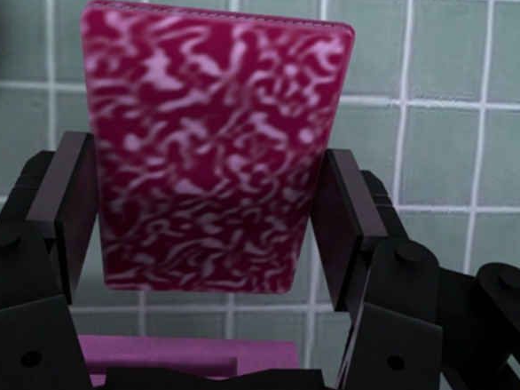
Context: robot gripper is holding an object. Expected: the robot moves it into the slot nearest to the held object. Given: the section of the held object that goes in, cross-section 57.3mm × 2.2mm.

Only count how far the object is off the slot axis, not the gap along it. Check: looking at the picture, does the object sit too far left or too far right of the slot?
Too far right
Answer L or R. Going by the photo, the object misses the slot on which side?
R
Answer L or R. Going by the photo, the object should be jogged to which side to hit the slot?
L
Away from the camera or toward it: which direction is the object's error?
Away from the camera.
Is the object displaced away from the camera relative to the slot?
Yes
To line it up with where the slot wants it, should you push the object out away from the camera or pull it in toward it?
Pull in
